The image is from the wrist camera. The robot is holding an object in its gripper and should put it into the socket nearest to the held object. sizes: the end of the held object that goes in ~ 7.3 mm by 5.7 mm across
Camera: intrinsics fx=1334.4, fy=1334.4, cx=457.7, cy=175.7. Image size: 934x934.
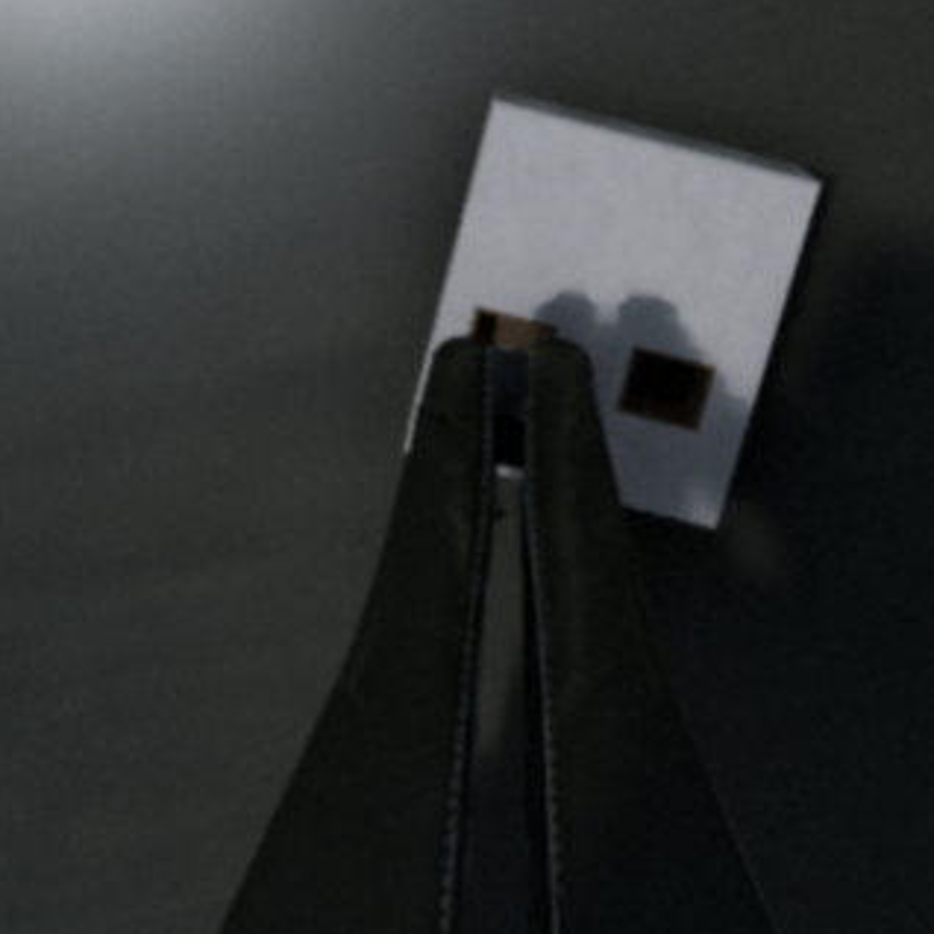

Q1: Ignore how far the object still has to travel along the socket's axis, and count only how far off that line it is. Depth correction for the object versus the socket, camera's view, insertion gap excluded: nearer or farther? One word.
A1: farther
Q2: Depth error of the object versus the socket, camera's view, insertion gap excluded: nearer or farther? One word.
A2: nearer
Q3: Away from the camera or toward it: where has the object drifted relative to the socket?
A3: Toward it
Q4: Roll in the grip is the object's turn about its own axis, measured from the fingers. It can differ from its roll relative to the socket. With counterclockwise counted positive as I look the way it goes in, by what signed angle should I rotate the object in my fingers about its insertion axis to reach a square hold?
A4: 12°
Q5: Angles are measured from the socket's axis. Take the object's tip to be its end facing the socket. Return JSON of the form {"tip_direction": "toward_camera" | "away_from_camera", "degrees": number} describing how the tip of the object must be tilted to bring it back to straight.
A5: {"tip_direction": "away_from_camera", "degrees": 15}
